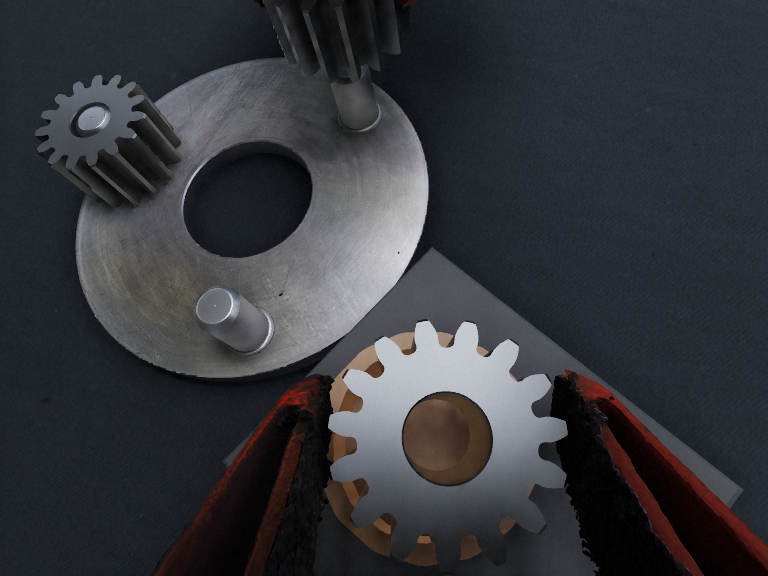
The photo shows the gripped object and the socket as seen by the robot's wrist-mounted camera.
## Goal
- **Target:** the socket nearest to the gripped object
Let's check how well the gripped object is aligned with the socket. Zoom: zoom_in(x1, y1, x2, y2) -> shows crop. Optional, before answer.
zoom_in(220, 196, 600, 576)
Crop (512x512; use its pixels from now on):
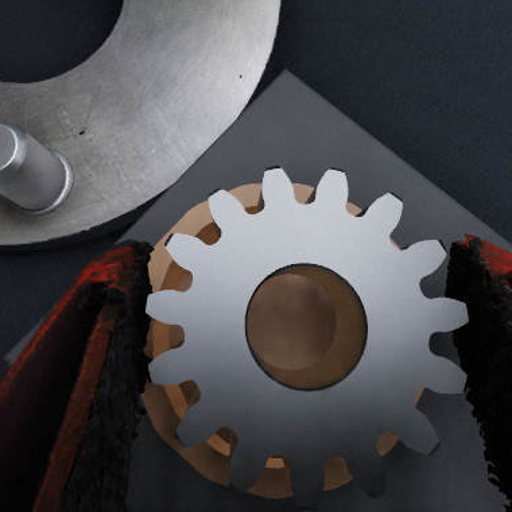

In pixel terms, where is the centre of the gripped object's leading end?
[290, 321]

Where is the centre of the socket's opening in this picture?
[274, 326]

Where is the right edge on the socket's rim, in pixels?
[403, 325]

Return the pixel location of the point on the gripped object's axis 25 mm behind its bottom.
[305, 325]

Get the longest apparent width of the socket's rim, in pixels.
263 px

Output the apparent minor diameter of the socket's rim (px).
249 px

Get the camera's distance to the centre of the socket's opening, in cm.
12.9 cm

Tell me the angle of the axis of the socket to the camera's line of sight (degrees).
5 degrees

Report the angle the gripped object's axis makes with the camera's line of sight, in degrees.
5 degrees

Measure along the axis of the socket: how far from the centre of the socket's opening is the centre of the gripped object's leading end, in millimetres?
Can't tell exactly when looking along the axis: about 9 to 23 mm. A look from the side would help.

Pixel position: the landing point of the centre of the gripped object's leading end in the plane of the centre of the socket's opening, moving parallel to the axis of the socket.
[293, 328]

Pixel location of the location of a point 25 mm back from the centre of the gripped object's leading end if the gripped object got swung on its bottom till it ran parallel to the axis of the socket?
[283, 304]

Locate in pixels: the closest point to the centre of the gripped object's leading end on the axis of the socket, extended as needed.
[268, 319]

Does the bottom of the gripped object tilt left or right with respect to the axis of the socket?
Left

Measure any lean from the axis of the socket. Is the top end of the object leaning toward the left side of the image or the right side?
Right side

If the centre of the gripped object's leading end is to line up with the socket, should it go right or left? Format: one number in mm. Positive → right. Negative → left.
-3.5

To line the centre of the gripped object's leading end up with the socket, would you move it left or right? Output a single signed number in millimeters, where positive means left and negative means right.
+3.5

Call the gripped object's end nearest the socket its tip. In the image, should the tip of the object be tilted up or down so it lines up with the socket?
down

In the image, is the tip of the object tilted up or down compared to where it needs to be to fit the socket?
up
